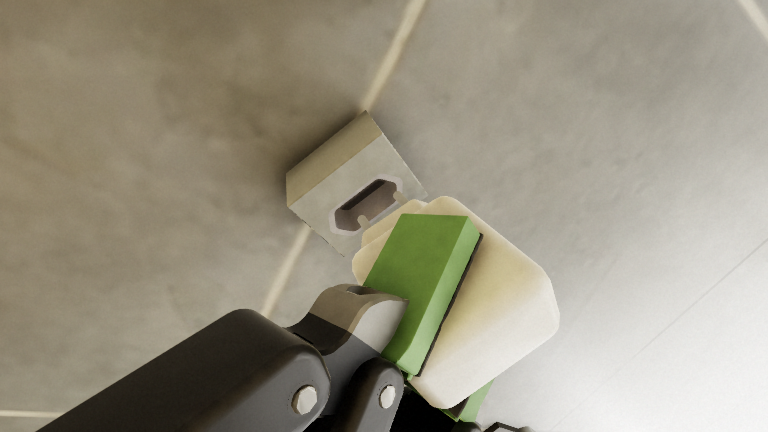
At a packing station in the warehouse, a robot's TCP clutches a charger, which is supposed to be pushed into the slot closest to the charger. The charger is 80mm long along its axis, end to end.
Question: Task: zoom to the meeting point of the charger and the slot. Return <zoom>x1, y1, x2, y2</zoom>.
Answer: <zoom>280, 100, 610, 430</zoom>
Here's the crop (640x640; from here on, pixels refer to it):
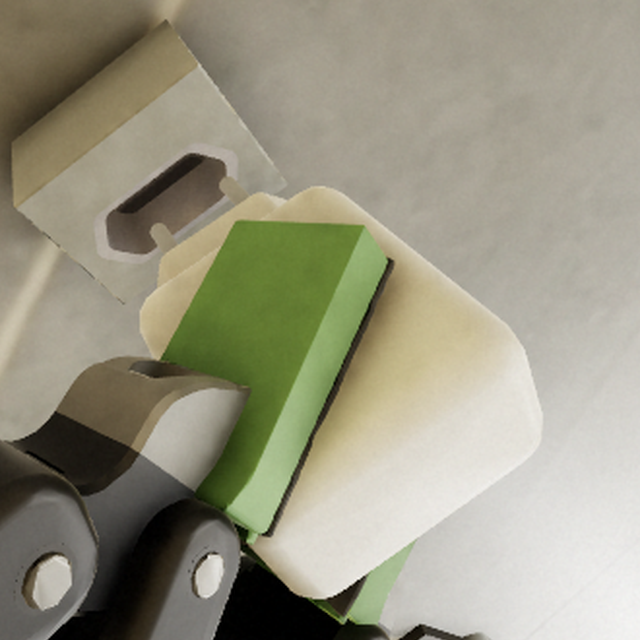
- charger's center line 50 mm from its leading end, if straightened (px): x=265, y=365
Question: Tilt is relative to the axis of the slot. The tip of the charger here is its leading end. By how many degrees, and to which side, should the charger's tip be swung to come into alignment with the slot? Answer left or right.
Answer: 7 degrees, right
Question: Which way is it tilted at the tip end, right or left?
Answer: left
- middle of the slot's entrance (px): x=166, y=205
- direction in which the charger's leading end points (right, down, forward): [-0.35, -0.45, 0.82]
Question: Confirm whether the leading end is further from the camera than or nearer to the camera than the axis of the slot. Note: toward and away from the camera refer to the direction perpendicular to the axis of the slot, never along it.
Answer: nearer
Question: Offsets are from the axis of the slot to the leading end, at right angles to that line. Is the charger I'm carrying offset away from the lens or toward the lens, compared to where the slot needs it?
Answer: It's offset toward the lens.
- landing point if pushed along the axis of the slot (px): x=182, y=184
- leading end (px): x=193, y=207
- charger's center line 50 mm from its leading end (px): x=300, y=343
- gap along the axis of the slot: 10.6 mm
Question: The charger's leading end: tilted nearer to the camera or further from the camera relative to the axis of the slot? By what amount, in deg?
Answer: further, 1°
